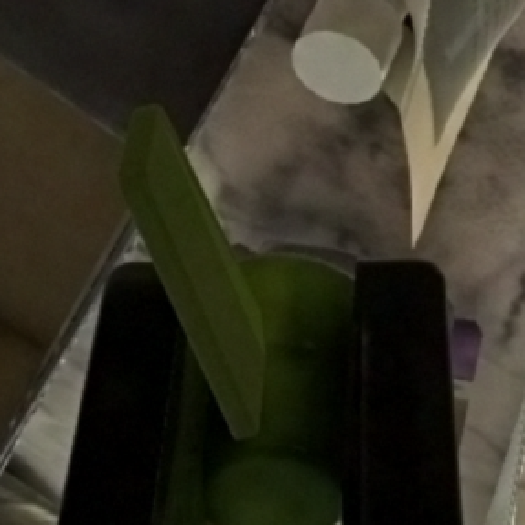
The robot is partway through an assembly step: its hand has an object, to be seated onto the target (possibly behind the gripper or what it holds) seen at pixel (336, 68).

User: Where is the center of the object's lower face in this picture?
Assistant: [283, 311]
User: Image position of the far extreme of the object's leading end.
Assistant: [257, 375]
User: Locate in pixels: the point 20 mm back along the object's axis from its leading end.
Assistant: [269, 498]
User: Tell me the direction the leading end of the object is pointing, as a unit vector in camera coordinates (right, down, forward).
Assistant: [0.03, -0.55, 0.84]
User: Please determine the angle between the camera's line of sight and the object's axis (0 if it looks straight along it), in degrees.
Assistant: 45°
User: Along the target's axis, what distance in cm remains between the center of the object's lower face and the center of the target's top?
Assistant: 2.69 cm
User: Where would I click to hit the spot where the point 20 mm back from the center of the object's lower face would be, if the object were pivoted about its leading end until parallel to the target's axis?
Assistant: [194, 507]
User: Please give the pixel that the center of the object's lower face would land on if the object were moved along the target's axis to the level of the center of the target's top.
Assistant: [375, 110]
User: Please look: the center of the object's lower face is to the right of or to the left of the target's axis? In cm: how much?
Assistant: Right, 0.54 cm
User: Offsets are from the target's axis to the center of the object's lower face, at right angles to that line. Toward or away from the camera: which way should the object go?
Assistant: Toward the camera
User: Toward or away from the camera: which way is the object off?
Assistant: Away from the camera
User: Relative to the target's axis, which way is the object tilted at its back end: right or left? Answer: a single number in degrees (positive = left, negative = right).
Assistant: -14
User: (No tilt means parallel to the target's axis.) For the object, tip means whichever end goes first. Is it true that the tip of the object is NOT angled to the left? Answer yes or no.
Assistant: no
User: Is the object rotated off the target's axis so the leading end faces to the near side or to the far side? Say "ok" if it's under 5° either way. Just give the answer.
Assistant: Far side
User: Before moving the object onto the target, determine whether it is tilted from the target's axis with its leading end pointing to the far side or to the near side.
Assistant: Far side
